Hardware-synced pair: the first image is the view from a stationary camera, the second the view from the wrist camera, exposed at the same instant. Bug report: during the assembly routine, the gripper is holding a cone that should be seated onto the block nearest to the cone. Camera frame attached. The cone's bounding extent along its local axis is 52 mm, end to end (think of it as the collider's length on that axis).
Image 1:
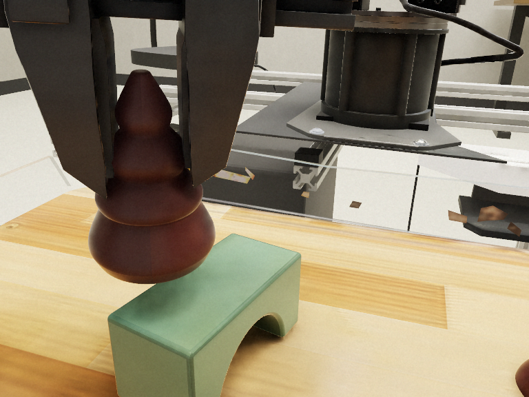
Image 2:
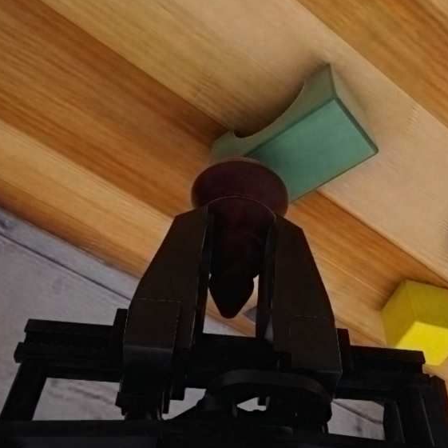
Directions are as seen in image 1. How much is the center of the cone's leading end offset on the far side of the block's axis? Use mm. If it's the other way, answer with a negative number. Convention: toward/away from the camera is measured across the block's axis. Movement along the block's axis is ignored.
-3.2
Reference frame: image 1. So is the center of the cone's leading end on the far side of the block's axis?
no
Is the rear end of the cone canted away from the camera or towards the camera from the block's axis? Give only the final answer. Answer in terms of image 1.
towards
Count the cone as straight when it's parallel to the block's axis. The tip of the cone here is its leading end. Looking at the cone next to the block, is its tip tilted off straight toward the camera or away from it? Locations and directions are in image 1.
Its tip is tilted off away from the camera.
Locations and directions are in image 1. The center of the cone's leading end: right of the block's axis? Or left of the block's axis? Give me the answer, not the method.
left
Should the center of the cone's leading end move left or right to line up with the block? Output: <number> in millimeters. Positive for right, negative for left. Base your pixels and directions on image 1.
17.3
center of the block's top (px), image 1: (215, 279)
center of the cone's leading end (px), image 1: (155, 253)
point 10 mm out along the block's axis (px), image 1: (215, 251)
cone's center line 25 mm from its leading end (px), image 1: (148, 174)
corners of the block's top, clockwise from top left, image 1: (104, 314), (232, 231), (303, 252), (190, 355)
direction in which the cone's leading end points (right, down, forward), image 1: [-0.05, 0.87, 0.49]
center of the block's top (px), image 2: (289, 167)
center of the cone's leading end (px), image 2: (241, 187)
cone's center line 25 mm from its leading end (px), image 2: (235, 241)
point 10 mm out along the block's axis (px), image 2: (290, 183)
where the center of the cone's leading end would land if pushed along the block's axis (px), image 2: (243, 167)
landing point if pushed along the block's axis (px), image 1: (158, 290)
